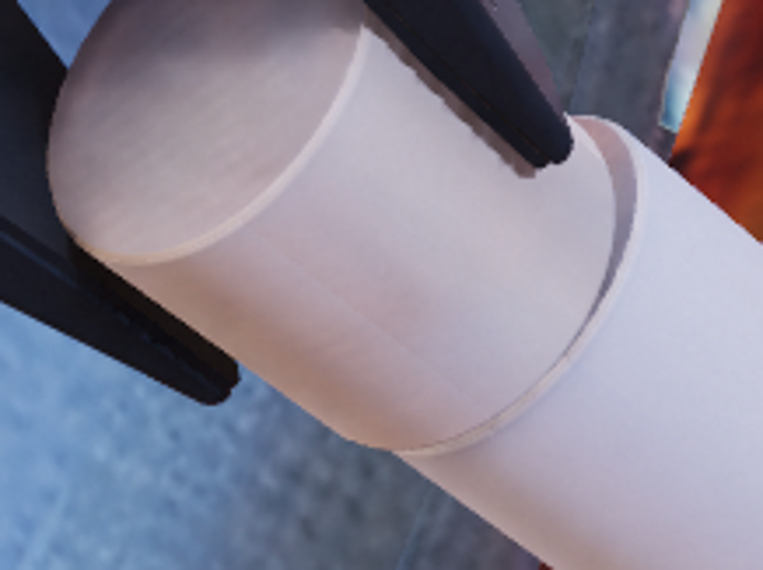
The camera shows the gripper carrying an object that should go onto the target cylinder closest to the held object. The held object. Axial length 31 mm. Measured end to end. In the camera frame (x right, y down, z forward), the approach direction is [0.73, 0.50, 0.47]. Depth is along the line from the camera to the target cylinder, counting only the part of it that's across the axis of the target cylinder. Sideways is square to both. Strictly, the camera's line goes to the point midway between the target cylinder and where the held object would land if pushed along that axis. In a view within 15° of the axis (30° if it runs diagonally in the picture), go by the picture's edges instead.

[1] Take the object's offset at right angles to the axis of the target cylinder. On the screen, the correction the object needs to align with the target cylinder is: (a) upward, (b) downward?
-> (a) upward

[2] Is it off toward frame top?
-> No

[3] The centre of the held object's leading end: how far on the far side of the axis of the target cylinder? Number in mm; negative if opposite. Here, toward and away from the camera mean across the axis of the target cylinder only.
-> -1

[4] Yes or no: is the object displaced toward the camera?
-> Yes

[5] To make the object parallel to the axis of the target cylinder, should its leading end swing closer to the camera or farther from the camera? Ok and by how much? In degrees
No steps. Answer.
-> Closer, 11 degrees

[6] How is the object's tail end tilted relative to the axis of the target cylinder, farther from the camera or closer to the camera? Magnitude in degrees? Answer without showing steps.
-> Closer, 11 degrees
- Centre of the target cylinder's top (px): (489, 277)
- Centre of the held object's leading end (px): (455, 278)
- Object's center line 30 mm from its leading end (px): (203, 79)
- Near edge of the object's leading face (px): (564, 362)
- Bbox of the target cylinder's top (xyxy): [348, 111, 641, 450]
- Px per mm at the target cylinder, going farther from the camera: 6.9
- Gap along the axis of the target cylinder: 3 mm
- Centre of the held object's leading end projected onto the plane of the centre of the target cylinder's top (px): (482, 298)
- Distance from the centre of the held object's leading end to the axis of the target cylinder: 2 mm
